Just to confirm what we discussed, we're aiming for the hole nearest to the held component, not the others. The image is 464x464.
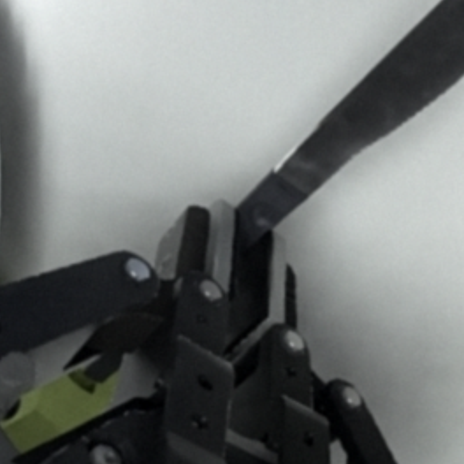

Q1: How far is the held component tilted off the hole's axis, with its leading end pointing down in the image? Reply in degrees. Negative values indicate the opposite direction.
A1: 8
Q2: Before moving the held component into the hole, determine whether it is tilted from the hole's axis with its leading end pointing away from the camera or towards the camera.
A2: Away
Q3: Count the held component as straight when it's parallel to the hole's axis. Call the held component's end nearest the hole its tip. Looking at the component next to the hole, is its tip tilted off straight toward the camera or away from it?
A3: Its tip is tilted off away from the camera.
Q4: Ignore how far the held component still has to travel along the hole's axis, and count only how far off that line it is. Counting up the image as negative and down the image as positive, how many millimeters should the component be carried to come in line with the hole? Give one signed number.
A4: -1.4 mm
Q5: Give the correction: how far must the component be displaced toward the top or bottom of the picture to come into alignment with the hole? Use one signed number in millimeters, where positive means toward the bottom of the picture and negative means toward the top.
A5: -1.4 mm
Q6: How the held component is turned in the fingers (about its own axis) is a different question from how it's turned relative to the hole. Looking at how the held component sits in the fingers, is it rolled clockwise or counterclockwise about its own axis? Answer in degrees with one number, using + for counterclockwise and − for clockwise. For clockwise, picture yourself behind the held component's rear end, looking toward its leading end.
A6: 0
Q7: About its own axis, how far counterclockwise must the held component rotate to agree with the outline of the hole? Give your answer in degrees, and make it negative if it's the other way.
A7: 0
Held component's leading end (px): (91, 377)
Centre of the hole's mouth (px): (81, 378)
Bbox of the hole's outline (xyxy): [66, 362, 96, 393]
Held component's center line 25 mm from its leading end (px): (125, 344)
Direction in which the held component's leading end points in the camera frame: [-0.54, 0.55, 0.64]
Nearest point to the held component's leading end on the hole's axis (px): (88, 374)
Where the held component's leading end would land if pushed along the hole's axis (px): (84, 381)
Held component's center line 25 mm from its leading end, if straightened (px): (139, 348)
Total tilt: 14°
